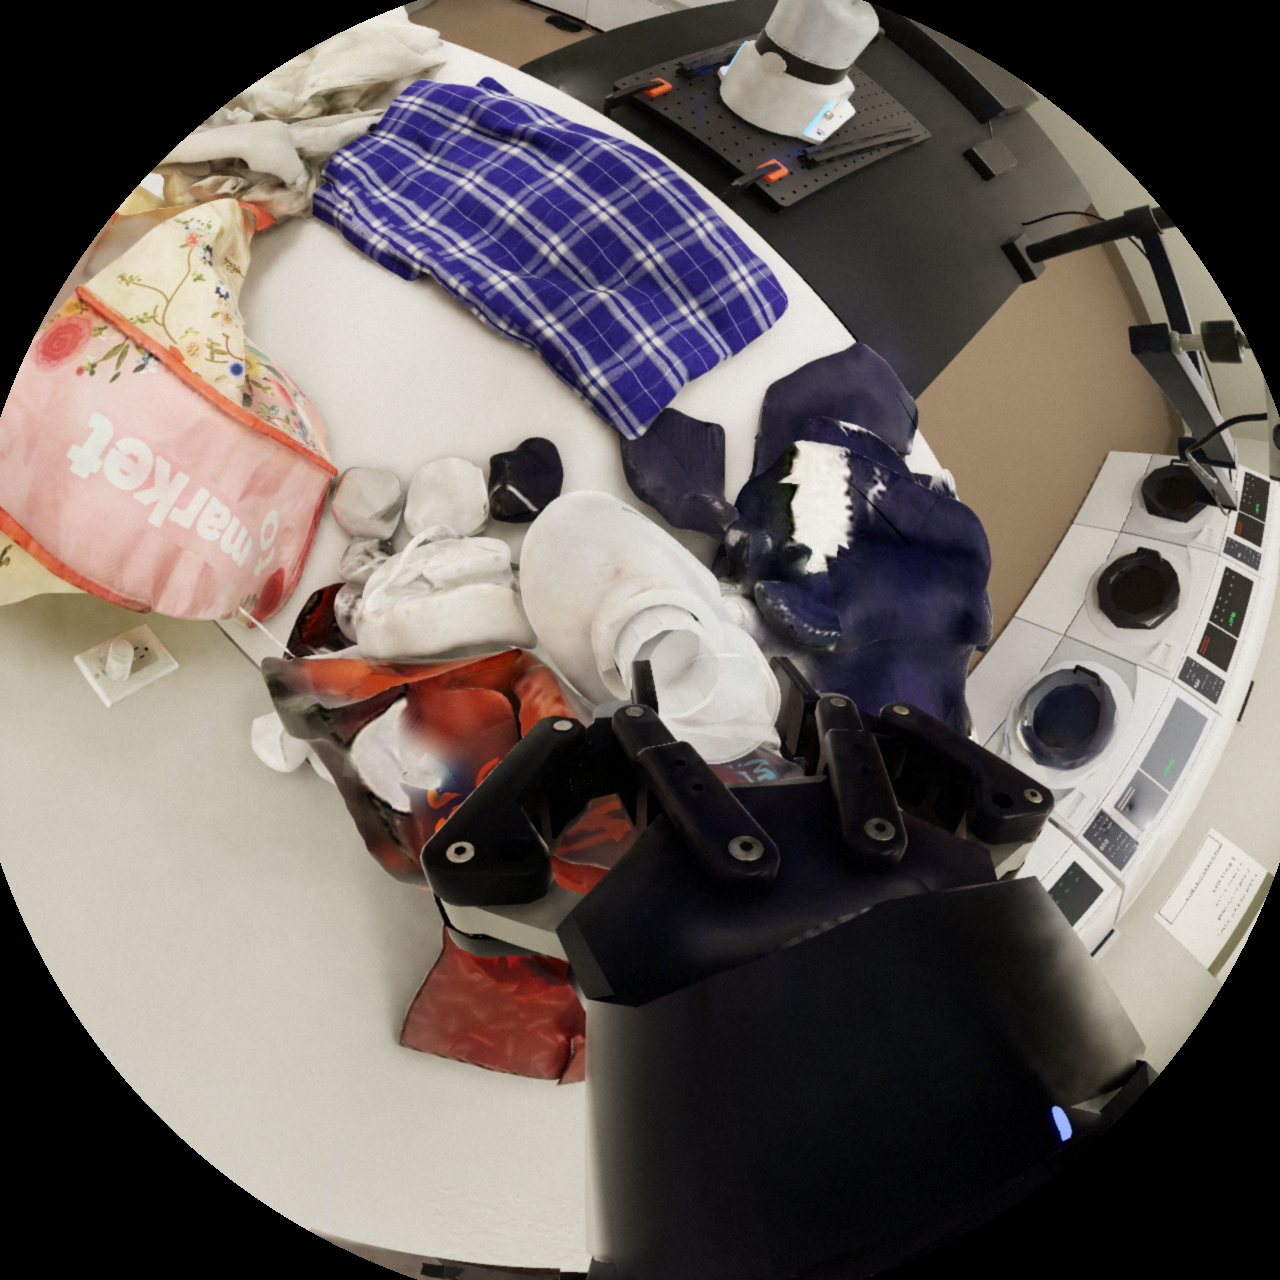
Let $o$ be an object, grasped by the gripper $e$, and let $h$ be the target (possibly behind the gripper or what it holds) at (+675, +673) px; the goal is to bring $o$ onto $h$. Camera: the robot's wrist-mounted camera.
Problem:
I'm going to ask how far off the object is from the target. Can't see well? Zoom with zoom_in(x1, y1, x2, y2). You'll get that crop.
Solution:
zoom_in(550, 610, 780, 840)
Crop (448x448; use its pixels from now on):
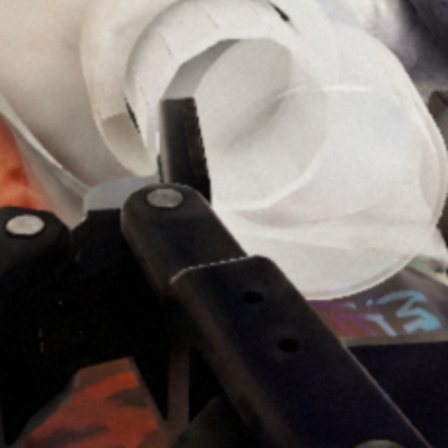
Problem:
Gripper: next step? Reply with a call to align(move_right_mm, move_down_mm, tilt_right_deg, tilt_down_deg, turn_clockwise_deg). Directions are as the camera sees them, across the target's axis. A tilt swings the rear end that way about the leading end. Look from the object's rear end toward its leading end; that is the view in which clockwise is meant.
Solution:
align(-9.9, 0.7, 6, -4, 0)
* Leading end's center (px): [303, 131]
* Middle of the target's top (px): [244, 123]
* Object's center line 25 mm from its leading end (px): [328, 196]
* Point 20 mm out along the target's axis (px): [268, 163]
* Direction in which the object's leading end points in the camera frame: [-0.04, -0.36, 0.93]
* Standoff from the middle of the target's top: 8.2 mm
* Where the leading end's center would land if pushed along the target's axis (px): [292, 117]
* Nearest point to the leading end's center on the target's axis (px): [253, 138]
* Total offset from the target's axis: 10.0 mm
